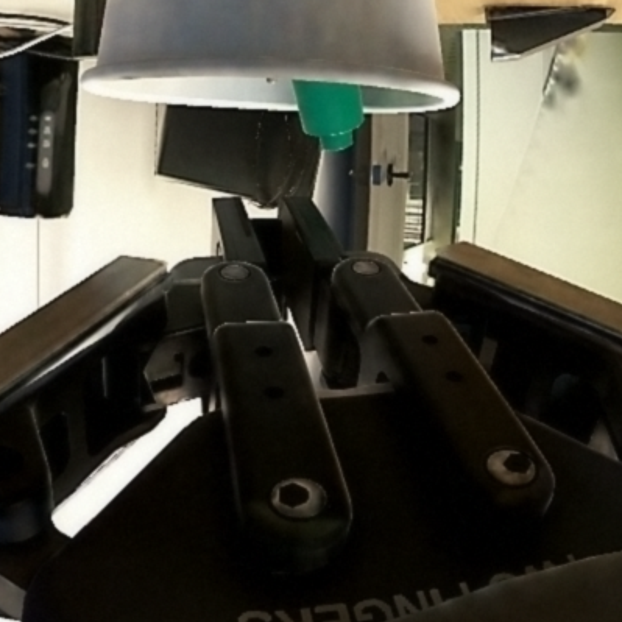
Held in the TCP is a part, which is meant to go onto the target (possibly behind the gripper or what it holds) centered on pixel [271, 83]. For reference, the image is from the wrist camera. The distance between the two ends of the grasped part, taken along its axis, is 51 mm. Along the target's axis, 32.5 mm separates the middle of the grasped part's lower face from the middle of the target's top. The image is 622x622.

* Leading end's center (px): [259, 219]
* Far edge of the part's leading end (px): [259, 218]
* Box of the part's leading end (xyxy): [233, 218, 284, 220]
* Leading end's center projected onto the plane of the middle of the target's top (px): [263, 83]
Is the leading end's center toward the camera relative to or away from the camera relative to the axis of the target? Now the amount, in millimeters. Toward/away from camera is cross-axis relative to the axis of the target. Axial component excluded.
Hard to tell from this view: somewhere between 15.0 mm toward and 2.0 mm away. A closer look or another angle would help.
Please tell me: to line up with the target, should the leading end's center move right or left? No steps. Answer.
Right
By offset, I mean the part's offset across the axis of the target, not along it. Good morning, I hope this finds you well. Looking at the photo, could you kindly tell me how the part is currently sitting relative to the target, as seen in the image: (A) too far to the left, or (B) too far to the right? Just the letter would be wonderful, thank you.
A
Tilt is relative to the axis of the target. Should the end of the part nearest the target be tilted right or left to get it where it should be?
right
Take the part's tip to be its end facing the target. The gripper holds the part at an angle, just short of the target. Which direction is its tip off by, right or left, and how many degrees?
Left, 3 degrees
